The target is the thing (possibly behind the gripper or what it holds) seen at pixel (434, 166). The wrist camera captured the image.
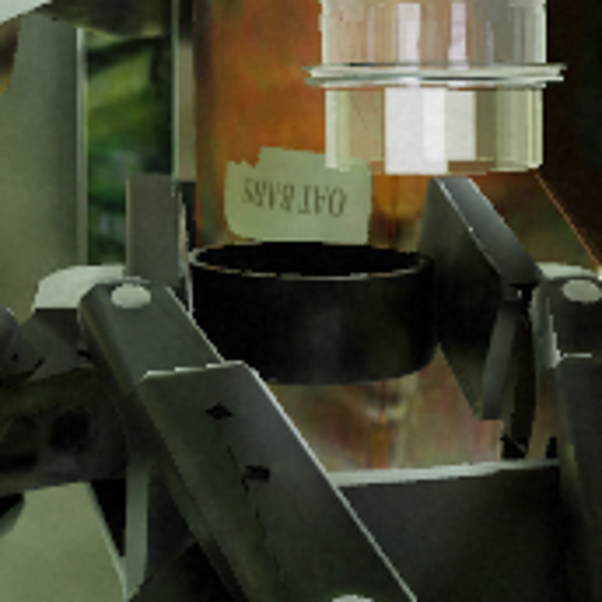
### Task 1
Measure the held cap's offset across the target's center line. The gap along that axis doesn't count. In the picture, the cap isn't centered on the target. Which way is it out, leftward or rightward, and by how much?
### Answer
Leftward, 19.0 mm

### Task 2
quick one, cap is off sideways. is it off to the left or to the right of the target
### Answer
to the left

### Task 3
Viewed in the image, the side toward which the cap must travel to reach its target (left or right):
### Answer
Right
